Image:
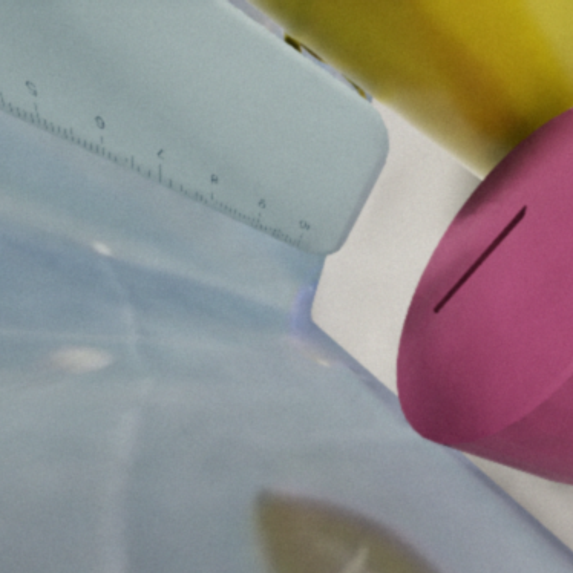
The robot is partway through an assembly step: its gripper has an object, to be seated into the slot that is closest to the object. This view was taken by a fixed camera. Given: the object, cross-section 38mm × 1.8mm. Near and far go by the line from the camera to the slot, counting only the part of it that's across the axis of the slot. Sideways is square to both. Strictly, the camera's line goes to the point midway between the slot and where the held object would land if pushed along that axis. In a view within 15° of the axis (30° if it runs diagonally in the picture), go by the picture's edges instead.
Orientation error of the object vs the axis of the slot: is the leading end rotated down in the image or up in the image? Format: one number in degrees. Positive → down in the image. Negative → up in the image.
0
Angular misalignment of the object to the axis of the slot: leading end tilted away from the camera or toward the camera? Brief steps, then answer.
Leading end at [362, 208]
50 mm back along its center line: [97, 59]
If it were straight, that would be at [111, 65]
The difference has a component of 16.3 px toward the camera
At about 5.53 px/mm, that's 16.3 / 5.53 = 2.9 mm
Its rear end leans asin(2.9 / 50) = 3° that way, so its leading end points away from the camera
So: away
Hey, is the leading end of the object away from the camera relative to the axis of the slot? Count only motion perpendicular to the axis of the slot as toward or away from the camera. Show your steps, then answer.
Leading end at [362, 208], slot at [473, 268]
Gap along the axis ≈ 33.1 mm
Pushed straight in, it lands at [476, 272]
Its miss has a component of 4.5 px toward the camera
Scale that way ≈ 1.54 px/mm
Offset = 4.5 / 1.54 = 2.9 mm
So: no
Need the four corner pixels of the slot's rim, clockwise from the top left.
[525, 205], [528, 211], [433, 317], [433, 309]
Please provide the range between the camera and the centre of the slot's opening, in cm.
8.1 cm
